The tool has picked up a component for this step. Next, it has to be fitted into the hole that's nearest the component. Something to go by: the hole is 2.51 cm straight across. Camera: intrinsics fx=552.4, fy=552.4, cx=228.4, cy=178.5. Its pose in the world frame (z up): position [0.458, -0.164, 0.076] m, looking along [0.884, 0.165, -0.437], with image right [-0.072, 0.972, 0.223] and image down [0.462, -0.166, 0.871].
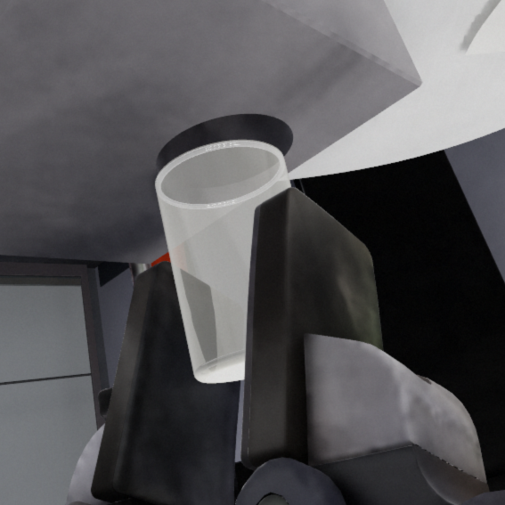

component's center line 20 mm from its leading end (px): (244, 279)

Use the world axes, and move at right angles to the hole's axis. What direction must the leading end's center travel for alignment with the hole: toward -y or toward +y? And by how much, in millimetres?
+y, 1.2 mm
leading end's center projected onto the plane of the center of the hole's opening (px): (218, 165)

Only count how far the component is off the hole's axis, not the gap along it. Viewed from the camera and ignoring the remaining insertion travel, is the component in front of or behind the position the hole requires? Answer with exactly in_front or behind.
behind

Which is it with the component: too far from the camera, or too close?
Too far from the camera, 3.4 mm.
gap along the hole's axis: 2.1 mm

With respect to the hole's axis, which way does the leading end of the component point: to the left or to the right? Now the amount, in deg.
right, 0.9°

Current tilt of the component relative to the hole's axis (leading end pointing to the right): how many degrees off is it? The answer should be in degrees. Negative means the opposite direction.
0.9

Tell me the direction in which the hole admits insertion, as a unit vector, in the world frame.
[0.00, 0.00, -1.00]

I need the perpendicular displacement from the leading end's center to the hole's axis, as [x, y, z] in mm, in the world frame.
[-3.6, 1.2, 0.0]

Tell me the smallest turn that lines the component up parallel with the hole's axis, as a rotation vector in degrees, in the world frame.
[-1, 1, 0]

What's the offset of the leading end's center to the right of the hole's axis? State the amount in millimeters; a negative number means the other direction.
-1.8

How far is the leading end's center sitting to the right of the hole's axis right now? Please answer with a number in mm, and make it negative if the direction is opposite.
-1.8
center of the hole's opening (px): (225, 154)

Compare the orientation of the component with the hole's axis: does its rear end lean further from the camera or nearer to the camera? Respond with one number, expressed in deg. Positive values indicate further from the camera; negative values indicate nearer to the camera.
-0.8

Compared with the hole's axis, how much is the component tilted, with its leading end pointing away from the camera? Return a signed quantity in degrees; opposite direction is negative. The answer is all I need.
0.8
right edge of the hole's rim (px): (293, 137)
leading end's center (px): (220, 175)
